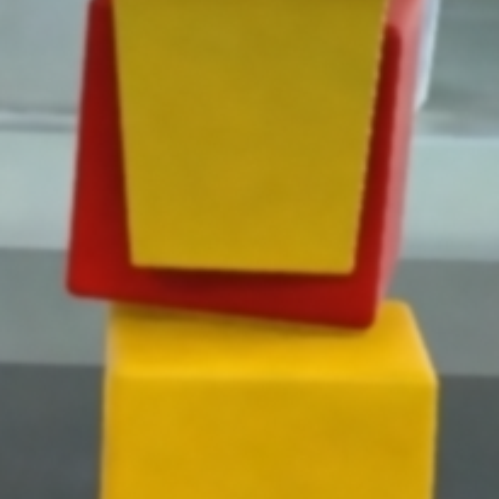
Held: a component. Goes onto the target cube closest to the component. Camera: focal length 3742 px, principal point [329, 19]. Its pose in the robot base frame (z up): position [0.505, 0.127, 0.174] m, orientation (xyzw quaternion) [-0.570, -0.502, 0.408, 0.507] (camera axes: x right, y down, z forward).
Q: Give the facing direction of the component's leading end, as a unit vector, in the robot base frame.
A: [-0.05, -0.04, -1.00]
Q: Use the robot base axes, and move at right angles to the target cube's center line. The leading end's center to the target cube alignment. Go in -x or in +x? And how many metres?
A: +x, 0.0158 m
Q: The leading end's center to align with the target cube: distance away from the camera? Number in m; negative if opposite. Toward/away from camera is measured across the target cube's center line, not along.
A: -0.0155
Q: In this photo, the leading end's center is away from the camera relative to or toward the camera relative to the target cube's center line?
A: Away
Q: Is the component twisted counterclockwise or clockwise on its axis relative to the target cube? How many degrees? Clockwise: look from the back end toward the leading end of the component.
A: Clockwise, 10°
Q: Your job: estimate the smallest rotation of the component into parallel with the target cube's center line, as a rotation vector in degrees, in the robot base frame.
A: [2, -3, 0]
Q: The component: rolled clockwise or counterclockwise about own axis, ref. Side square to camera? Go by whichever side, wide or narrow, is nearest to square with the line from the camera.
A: Clockwise
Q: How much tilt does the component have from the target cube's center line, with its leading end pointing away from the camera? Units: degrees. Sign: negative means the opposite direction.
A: 3
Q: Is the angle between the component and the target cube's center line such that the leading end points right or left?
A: Left
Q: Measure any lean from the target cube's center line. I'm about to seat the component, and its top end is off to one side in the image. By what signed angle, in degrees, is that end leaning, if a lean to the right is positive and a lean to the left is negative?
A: 3°
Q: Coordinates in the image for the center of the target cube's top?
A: [267, 331]
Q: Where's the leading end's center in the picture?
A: [237, 276]
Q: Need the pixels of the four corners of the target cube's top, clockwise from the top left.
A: [106, 290], [411, 299], [440, 375], [109, 366]
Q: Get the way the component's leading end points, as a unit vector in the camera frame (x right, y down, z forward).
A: [-0.09, 0.98, 0.20]
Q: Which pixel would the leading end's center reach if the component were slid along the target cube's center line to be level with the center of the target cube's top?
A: [236, 293]
